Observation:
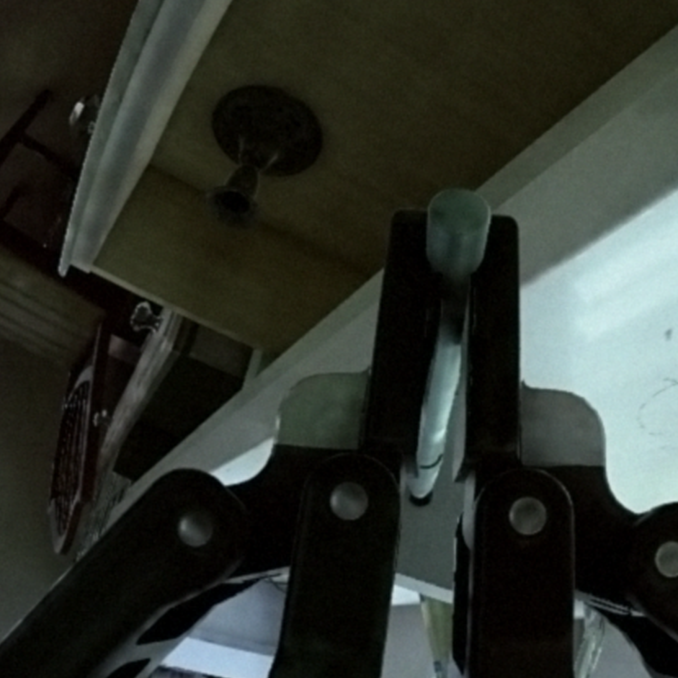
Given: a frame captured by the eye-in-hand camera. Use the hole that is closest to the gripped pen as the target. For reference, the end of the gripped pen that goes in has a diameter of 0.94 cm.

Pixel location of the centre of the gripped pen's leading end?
(419, 489)
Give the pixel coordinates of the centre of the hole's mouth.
(420, 494)
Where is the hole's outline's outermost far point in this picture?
(422, 482)
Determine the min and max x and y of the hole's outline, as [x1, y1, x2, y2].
[407, 482, 432, 506]
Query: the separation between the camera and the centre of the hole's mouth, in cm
23.6 cm
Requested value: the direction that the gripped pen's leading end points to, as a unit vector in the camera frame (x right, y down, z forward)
[0.00, 0.53, 0.85]
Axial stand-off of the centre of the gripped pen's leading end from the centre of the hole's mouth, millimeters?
15.5 mm
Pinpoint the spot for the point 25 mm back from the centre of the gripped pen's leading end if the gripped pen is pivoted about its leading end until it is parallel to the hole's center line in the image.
(422, 468)
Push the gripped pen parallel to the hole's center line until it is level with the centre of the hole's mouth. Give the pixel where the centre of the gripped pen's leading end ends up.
(417, 500)
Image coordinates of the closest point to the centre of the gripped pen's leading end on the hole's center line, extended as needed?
(422, 483)
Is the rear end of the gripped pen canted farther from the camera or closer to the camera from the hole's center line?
Closer
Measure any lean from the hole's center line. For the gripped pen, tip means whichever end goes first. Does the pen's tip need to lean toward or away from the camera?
It needs to lean toward the camera.
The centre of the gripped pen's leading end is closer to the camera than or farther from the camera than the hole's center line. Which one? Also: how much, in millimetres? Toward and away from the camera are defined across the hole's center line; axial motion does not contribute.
2.9 mm closer
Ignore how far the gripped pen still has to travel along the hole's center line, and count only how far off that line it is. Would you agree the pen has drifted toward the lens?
Yes
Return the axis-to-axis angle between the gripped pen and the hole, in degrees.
4
